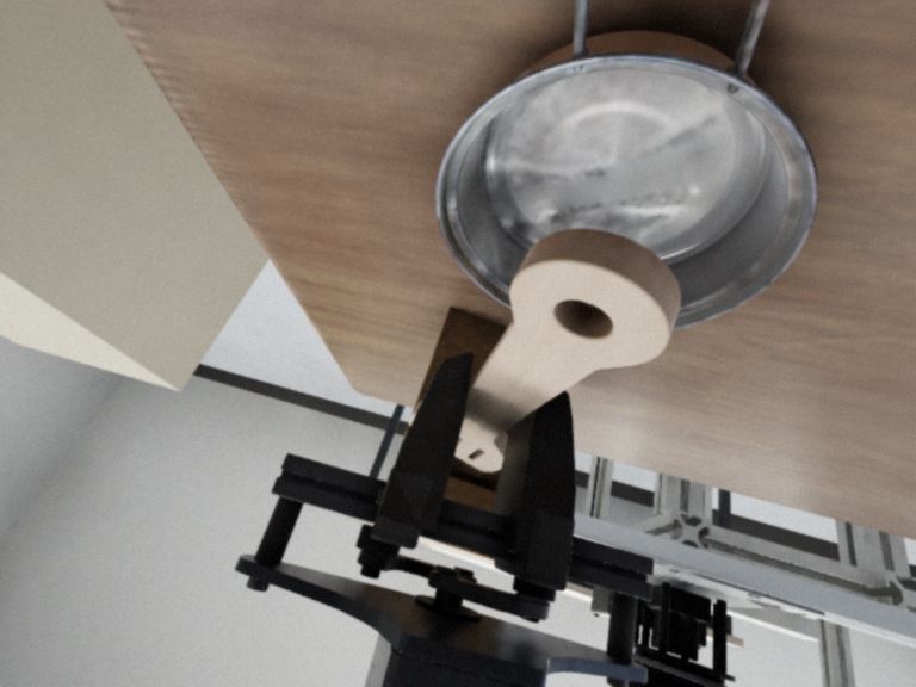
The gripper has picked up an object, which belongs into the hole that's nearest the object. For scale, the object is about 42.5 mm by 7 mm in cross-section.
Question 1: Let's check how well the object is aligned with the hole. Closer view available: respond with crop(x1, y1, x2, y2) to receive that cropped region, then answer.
crop(290, 220, 620, 550)
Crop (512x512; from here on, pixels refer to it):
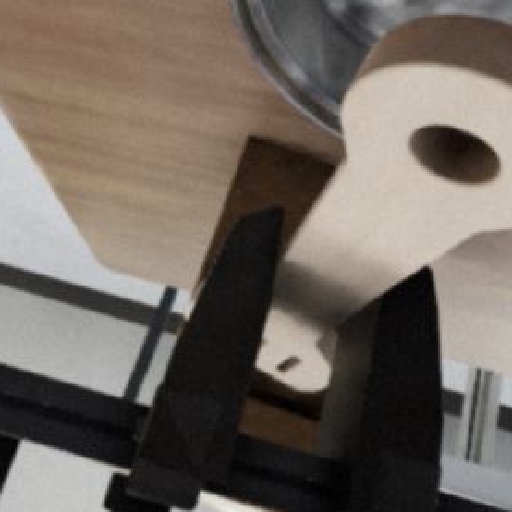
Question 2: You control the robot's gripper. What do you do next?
Swing the object's rear end 4° up in the image, pivoting on its leading end. Turn it 11° counterclockwise, as seen from its rear end. Shift the object 7 mm right and 11 mm down in the image. Then push it straight in.
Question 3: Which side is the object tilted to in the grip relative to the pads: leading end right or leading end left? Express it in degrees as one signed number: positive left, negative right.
0
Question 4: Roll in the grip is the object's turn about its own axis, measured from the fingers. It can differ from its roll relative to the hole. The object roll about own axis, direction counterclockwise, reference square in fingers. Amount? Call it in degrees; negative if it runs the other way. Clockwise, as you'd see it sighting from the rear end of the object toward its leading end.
-13
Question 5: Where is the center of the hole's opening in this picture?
(268, 390)
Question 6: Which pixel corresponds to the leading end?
(248, 349)
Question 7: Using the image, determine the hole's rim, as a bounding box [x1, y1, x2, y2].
[194, 353, 340, 427]
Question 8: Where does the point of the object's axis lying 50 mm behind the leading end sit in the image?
(282, 314)
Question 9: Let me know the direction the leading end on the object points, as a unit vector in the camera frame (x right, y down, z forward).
[-0.17, 0.37, 0.91]
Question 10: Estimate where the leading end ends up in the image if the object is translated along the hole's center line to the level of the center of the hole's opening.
(245, 352)
